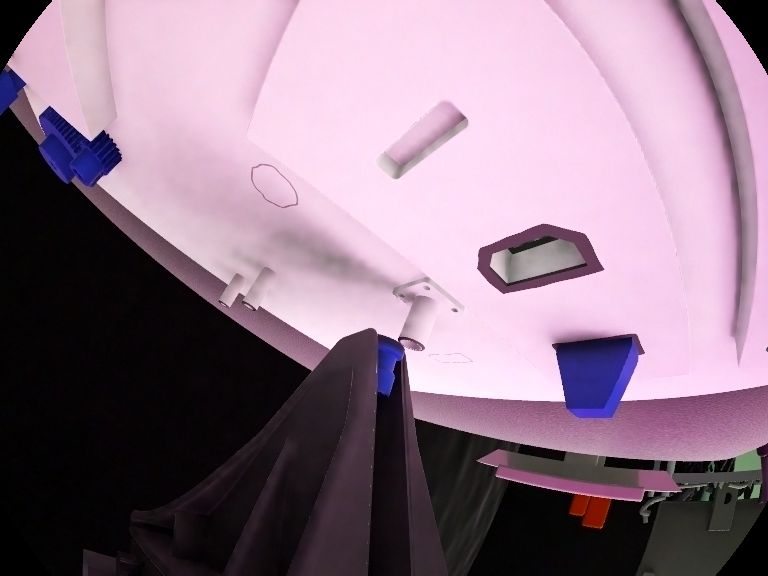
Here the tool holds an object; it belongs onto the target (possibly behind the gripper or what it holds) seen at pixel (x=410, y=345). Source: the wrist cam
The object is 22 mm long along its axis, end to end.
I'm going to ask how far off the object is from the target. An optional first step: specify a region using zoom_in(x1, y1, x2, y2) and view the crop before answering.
zoom_in(330, 270, 450, 390)
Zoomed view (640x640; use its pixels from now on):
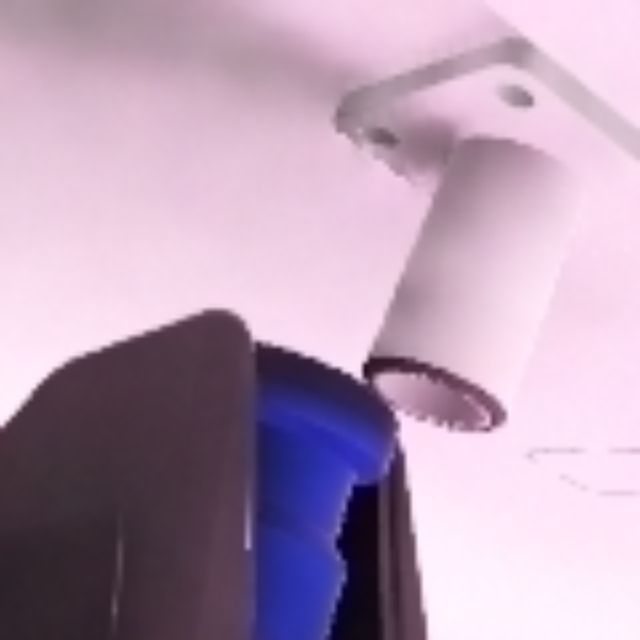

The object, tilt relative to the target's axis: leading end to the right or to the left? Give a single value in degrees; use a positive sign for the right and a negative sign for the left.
-5

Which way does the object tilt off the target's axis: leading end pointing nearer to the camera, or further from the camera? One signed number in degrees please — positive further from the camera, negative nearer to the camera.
1
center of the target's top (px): (430,401)
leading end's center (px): (280,386)
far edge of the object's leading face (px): (272,419)
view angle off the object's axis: 73 degrees
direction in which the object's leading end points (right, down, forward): [0.29, -0.84, 0.46]
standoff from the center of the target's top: 2.5 mm
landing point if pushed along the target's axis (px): (298,346)
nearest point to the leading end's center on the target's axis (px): (414,442)
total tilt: 5 degrees
